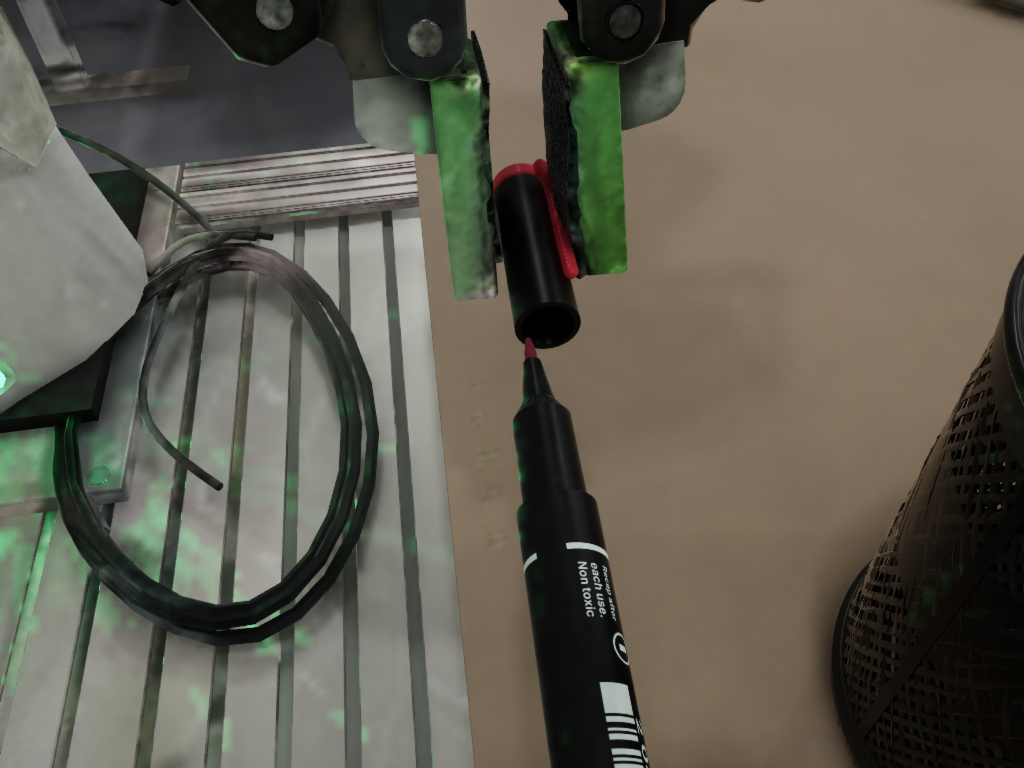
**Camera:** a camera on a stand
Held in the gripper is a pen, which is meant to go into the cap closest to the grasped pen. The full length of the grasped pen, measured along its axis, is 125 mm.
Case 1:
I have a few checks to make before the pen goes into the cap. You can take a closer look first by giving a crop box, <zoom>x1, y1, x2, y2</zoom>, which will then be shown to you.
<zoom>420, 210, 690, 480</zoom>
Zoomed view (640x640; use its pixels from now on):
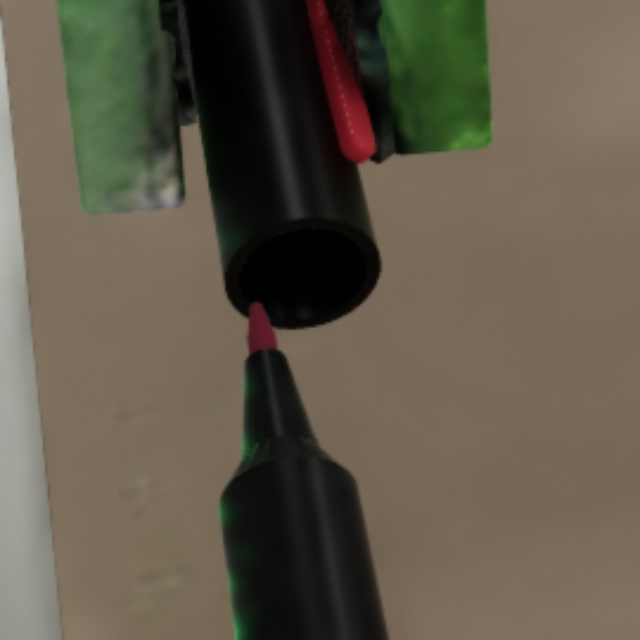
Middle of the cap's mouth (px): (302, 275)

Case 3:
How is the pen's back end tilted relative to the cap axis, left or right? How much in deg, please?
1° left

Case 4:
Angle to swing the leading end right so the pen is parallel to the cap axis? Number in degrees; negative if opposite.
-1
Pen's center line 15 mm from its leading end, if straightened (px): (288, 483)
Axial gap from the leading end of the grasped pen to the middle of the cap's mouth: 5.8 mm
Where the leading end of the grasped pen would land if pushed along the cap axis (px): (244, 240)
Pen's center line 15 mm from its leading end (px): (286, 486)

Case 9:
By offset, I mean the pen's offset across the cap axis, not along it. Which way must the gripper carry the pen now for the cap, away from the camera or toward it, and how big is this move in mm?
Away from the camera, 4.4 mm.
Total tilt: 1°
